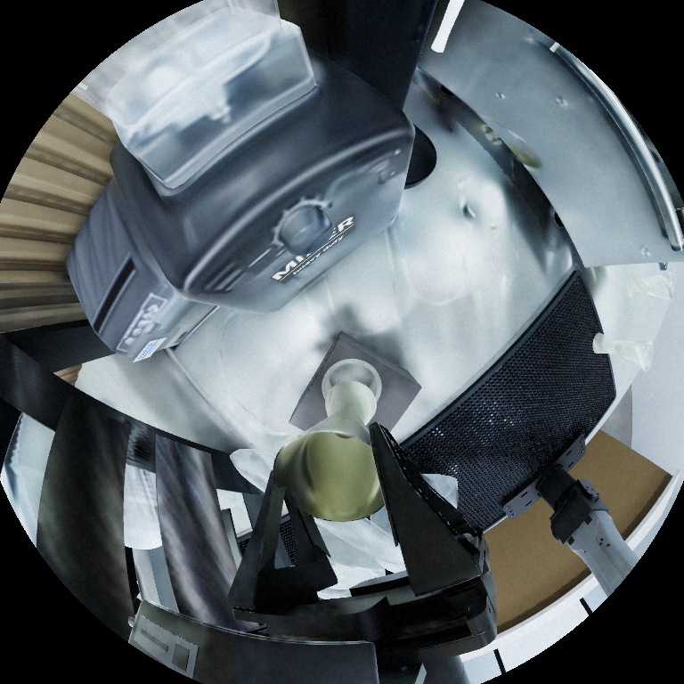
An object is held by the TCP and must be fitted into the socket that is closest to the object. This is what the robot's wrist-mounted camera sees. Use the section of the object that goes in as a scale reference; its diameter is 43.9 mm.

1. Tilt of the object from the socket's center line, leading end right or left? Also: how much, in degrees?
6° right

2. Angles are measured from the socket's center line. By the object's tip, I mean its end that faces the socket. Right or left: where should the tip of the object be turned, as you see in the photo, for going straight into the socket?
left

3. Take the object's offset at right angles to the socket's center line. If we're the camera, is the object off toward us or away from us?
away from us

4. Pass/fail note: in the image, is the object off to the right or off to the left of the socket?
Off to the left

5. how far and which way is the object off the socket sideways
2 mm left

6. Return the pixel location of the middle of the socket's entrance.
(351, 387)

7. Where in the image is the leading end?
(350, 405)

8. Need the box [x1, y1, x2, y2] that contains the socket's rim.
[326, 363, 377, 411]

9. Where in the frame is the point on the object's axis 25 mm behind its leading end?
(347, 418)

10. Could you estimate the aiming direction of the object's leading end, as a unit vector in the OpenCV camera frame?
[0.13, -0.17, 0.98]

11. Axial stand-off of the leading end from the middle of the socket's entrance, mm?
Hard to tell from this far: roughly 12 to 37 mm. A closer look would help.

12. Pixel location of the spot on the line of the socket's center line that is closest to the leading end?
(352, 397)

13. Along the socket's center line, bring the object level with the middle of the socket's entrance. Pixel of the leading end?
(350, 395)
